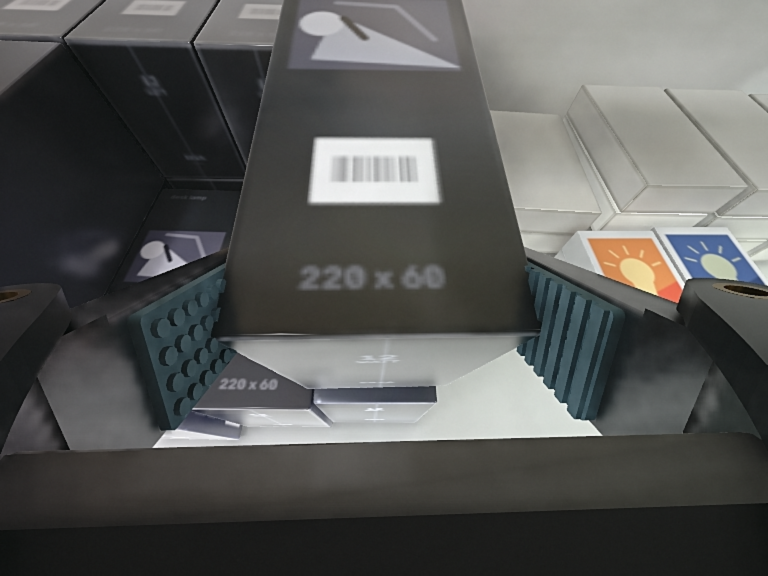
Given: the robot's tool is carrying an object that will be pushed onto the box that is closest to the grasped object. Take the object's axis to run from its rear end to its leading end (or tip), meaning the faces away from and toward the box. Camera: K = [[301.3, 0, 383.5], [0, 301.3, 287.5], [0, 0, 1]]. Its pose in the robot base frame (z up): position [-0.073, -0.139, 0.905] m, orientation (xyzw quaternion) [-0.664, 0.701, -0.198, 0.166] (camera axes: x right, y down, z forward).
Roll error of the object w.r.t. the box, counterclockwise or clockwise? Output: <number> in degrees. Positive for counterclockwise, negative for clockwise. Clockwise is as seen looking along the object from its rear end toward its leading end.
1
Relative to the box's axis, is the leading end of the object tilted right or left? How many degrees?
0°
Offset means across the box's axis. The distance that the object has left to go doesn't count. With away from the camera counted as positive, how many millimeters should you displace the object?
-3.2 mm
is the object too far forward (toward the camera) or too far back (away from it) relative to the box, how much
too far back, 3.2 mm
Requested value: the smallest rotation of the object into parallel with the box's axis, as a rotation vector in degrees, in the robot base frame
[1, 6, 0]
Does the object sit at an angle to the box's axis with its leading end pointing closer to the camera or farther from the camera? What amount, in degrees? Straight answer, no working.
6° farther
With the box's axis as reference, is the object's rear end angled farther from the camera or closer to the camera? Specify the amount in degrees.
6° closer
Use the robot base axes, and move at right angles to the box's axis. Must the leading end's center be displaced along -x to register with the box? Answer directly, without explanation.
Yes
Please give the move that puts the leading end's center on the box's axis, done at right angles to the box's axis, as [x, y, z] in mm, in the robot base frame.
[-3.3, -1.1, 0.0]
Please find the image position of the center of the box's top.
[376, 270]
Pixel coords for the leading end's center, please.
[375, 236]
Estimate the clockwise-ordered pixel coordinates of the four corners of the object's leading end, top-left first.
[325, 134], [421, 135], [447, 385], [306, 389]
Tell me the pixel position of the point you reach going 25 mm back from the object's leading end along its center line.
[375, 211]
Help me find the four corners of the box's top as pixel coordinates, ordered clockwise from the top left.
[335, 181], [418, 183], [438, 403], [311, 403]
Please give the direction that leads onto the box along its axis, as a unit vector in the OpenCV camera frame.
[-0.03, 0.50, 0.87]
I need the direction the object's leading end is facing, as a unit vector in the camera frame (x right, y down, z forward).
[-0.03, 0.41, 0.91]
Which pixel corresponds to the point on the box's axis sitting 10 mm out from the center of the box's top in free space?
[376, 262]
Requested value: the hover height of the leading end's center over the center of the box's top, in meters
0.0347
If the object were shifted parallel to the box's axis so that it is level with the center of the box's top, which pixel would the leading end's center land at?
[374, 266]
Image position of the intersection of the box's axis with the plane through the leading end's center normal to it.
[377, 240]
